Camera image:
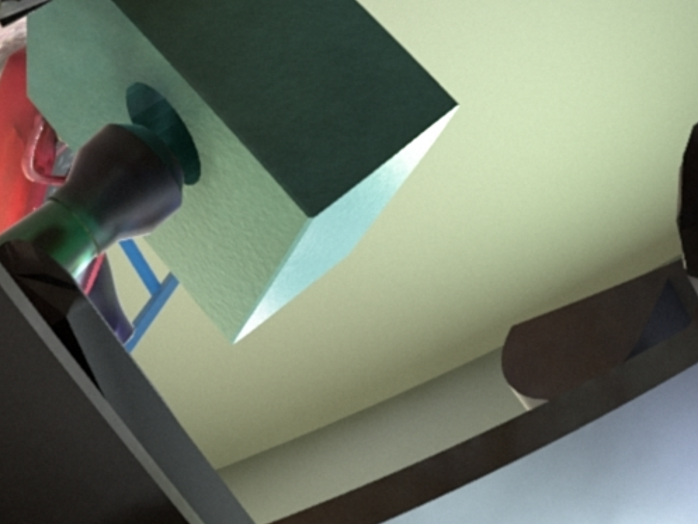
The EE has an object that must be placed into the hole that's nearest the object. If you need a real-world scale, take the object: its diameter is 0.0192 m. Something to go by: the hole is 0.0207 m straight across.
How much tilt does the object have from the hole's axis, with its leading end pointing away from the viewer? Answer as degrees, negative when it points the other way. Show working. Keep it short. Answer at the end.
If it were straight, the object would be seen about 68° from end-on
It's seen about 68° from end-on
Its back end leans 68 - 68 = 0°
Answer: 0
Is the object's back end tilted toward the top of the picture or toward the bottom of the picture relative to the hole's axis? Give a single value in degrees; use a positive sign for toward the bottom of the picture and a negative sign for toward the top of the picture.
7
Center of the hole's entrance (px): [162, 134]
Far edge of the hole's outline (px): [144, 146]
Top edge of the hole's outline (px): [129, 84]
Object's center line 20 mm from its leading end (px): [71, 228]
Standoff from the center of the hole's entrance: 3.3 mm
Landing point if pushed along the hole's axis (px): [170, 145]
